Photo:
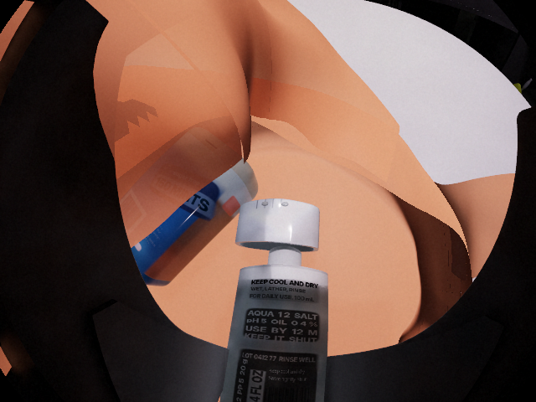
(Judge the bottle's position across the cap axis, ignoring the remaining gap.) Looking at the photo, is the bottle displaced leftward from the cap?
No
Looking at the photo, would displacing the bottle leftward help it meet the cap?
Yes
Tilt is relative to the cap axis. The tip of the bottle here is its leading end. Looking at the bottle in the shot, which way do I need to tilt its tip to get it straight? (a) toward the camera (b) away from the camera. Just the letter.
a
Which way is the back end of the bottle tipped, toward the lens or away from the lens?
Toward the lens
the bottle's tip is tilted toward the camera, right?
no
